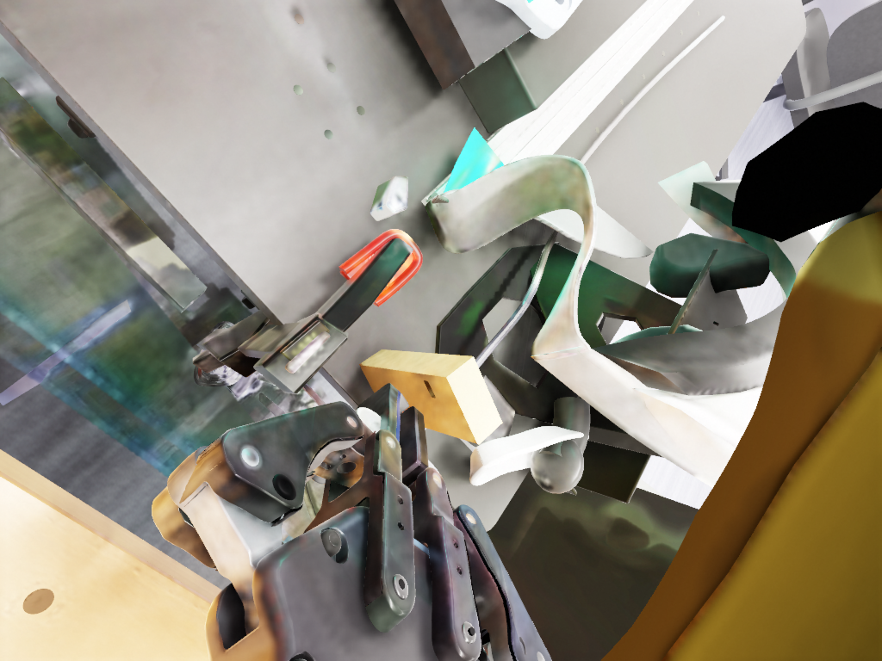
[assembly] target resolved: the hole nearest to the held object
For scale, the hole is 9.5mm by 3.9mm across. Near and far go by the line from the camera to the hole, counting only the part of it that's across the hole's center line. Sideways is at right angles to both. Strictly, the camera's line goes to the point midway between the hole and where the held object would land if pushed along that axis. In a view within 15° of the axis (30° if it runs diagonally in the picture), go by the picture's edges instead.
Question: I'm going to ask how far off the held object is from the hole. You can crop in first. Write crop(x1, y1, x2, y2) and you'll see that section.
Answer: crop(370, 350, 470, 450)
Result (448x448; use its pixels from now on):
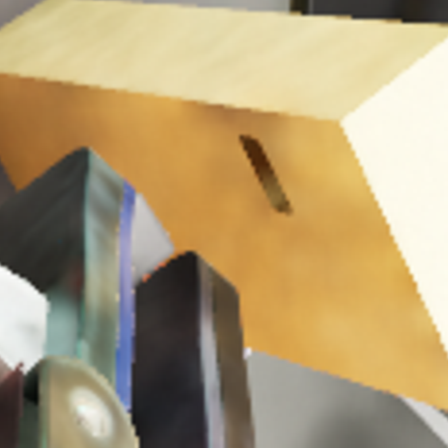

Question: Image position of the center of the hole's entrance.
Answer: (266, 175)

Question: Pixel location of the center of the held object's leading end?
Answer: (156, 218)

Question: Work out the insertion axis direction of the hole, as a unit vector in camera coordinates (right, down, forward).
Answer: [0.71, -0.49, 0.51]

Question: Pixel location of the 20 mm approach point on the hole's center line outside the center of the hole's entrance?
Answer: (118, 289)

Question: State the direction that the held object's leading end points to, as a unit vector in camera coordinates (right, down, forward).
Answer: [0.73, -0.57, 0.38]

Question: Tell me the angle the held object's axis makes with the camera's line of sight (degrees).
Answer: 76.2

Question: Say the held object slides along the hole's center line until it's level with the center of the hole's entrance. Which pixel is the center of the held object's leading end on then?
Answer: (220, 170)

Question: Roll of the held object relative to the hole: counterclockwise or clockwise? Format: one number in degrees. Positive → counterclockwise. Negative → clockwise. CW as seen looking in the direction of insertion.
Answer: 3.9

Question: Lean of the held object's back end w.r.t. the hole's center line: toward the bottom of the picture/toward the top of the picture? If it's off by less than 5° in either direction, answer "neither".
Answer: neither

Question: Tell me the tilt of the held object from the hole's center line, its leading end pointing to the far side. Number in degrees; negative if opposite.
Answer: -8.3

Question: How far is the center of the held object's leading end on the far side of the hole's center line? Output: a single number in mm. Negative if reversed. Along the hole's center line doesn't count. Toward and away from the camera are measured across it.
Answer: 8

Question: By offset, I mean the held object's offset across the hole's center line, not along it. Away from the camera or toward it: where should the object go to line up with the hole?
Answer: Toward it
